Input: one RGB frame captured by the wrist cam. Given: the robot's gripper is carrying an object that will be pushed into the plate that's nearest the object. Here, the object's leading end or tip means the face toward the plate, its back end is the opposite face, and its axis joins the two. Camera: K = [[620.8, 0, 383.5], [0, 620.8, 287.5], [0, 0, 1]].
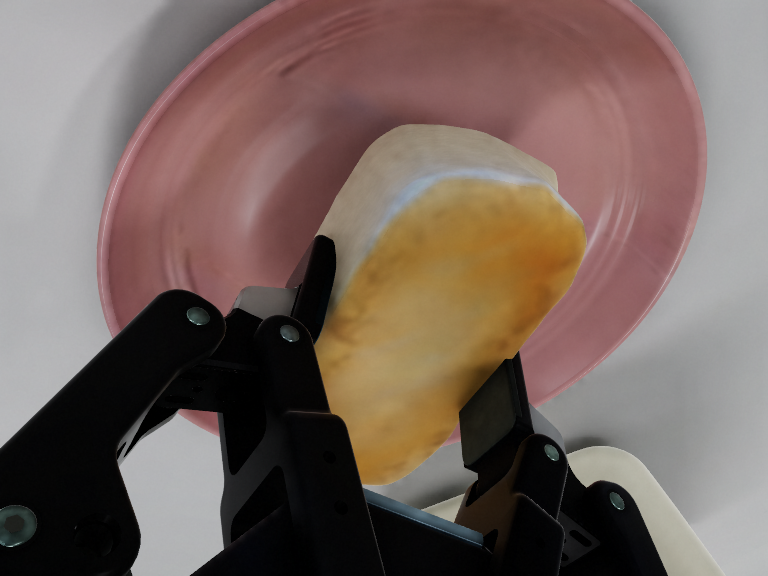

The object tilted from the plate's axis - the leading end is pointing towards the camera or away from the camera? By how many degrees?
6 degrees away

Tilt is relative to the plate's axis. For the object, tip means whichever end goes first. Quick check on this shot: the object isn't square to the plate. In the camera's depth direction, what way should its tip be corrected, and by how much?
Toward the camera, 6°

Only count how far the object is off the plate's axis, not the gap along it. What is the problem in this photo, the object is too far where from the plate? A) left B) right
A

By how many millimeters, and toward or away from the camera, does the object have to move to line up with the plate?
13.9 mm away from the camera.

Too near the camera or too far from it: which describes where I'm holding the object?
Too near the camera.
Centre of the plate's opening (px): [425, 284]
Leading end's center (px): [388, 280]
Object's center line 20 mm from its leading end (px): [403, 319]
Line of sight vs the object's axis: 37 degrees
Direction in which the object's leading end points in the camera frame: [-0.22, -0.57, 0.79]
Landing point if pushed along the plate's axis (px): [383, 267]
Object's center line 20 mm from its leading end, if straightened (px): [404, 325]
